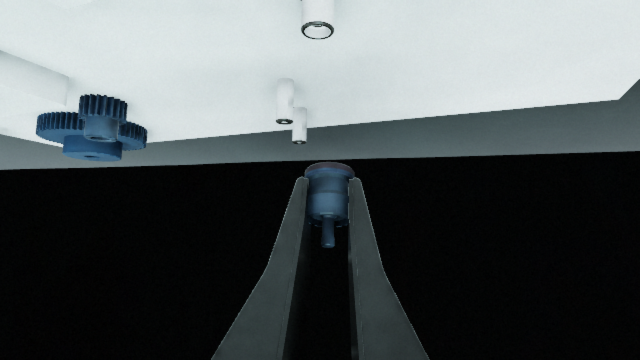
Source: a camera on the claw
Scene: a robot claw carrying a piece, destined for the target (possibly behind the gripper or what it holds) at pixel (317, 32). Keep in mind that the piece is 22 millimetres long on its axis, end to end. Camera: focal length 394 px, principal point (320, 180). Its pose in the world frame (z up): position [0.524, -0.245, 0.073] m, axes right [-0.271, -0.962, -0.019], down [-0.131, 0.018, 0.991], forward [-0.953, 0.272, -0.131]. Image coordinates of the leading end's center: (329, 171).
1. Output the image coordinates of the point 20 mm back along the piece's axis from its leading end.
(327, 240)
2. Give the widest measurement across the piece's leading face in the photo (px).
50 px
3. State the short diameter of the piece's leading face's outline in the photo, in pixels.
20 px
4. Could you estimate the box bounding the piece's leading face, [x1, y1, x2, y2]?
[304, 161, 354, 181]
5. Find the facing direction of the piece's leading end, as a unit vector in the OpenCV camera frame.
[0.03, -0.92, 0.39]
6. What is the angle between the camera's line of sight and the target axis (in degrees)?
61.9°
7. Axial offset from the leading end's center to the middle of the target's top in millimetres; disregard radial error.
32.9 mm
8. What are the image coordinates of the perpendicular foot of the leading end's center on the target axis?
(314, 160)
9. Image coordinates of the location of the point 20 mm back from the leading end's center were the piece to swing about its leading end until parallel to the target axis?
(328, 242)
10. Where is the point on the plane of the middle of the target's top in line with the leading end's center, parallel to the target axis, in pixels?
(331, 62)
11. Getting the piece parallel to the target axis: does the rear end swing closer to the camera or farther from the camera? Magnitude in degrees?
Farther, 15.6°
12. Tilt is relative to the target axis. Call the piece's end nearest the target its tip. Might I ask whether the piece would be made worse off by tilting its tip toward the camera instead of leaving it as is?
No
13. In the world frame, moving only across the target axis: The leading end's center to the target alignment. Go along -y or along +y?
-y
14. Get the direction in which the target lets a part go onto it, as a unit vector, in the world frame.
[0.00, 0.00, -1.00]
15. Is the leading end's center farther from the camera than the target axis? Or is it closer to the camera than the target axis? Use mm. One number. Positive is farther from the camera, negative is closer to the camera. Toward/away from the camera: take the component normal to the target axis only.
+17.9
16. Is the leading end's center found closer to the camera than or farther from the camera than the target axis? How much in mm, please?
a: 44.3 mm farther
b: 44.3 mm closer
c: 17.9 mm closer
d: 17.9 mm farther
d
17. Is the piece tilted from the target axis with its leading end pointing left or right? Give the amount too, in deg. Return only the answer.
Right, 0.8°
